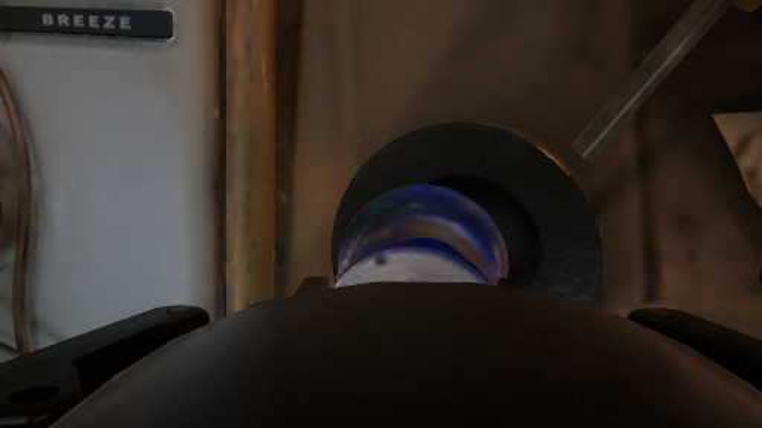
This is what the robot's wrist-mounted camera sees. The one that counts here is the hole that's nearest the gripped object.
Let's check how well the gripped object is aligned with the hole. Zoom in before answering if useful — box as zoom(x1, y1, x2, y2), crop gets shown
zoom(300, 90, 620, 410)
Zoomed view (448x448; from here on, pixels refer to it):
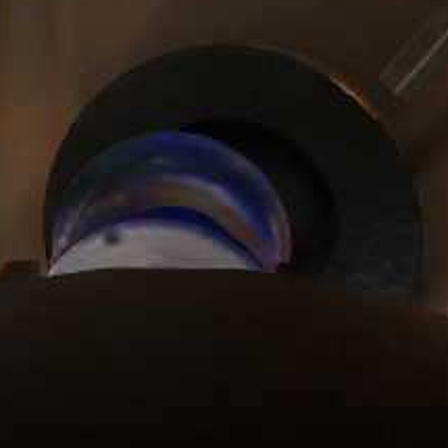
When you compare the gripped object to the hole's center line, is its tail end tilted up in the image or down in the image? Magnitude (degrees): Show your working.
Leading end at [166, 253]
10 mm back along its center line: [165, 269]
If it were straight, that would be at [155, 264]
The difference has a component of 4.9 px down in the image
At about 4.39 px/mm, that's 4.9 / 4.39 = 1.1 mm
Its tail end leans asin(1.1 / 10) = 6° that way, so its leading end points up in the image
So: down, 6°
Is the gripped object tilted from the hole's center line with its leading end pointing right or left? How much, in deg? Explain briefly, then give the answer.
Leading end at [166, 253]
10 mm back along its center line: [165, 269]
If it were straight, that would be at [155, 264]
The difference has a component of 9.9 px right
At about 4.41 px/mm, that's 9.9 / 4.41 = 2.2 mm
Its tail end leans asin(2.2 / 10) = 13° that way, so its leading end points left
So: left, 13°
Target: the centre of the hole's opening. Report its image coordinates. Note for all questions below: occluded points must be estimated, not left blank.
[219, 237]
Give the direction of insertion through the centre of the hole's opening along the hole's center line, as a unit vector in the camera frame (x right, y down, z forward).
[0.30, -0.15, 0.94]
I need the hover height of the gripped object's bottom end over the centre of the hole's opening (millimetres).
18.2 mm
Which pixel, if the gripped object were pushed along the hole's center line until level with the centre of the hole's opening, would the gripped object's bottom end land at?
[182, 235]
